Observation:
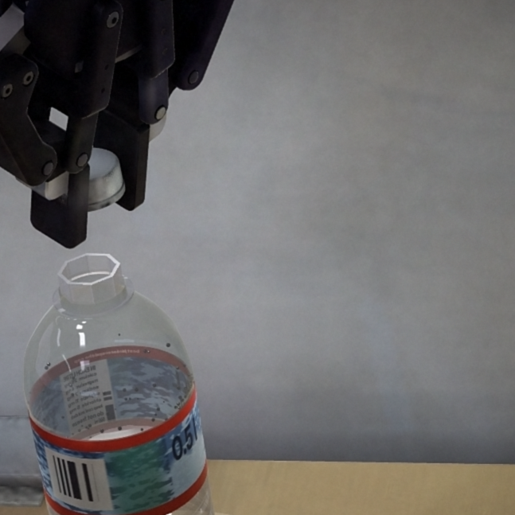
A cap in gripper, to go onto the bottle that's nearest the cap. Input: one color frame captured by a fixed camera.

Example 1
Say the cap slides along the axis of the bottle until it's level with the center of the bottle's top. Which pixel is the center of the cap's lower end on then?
(97, 259)
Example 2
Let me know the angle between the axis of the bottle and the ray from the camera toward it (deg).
60
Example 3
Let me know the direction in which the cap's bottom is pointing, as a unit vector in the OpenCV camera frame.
[0.12, 0.85, 0.51]
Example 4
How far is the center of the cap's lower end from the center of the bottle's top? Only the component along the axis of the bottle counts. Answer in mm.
28.2 mm
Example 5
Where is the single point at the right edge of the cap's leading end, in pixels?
(125, 187)
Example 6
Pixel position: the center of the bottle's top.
(88, 268)
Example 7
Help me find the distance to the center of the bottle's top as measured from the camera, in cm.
86.1 cm
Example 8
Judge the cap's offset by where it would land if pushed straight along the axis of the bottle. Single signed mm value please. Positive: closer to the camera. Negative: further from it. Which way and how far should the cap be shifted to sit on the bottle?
5.3
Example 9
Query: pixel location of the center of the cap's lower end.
(86, 193)
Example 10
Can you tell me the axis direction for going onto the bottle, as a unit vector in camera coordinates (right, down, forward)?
[0.12, 0.85, 0.52]
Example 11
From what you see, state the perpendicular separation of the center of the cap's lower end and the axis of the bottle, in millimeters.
6.6
